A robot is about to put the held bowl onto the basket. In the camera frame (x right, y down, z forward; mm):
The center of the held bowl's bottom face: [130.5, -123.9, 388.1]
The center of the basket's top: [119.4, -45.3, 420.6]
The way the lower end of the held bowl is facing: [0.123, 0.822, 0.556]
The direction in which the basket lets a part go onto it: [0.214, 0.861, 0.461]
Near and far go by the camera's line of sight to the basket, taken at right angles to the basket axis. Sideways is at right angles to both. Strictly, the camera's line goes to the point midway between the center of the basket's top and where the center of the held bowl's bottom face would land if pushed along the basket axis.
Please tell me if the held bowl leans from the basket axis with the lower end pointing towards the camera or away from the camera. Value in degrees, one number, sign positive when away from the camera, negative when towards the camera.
4

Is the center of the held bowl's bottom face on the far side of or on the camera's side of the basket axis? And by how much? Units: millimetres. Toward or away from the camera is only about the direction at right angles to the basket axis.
far side, 15 mm

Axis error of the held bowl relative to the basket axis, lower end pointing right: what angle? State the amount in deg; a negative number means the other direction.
-6

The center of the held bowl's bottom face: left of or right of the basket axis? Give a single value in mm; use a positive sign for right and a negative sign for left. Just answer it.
26
